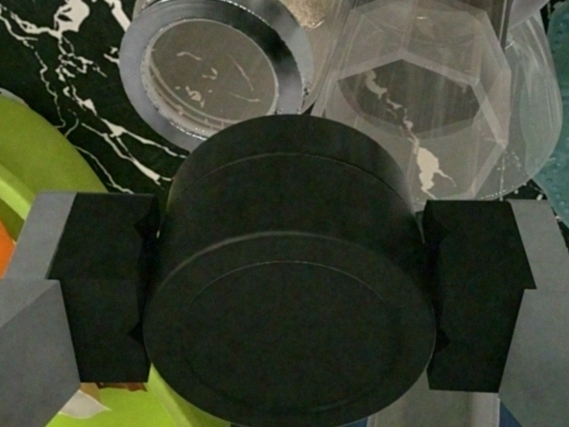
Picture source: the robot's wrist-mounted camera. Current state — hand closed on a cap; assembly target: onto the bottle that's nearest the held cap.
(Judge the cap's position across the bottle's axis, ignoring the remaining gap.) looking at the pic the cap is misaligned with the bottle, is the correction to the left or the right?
to the right

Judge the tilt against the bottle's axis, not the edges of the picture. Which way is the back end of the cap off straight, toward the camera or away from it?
Toward the camera, by 4.2°.

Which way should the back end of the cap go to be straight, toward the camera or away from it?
Away from the camera, by 4.2°.

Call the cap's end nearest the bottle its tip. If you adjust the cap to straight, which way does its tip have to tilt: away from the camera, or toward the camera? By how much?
Toward the camera, 4.2 degrees

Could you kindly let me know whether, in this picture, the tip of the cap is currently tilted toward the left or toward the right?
The tip is tilted toward the left.

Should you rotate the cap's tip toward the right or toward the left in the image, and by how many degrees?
Toward the right, 11.8°

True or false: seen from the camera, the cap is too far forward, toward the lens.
False

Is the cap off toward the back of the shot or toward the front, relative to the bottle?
Toward the back
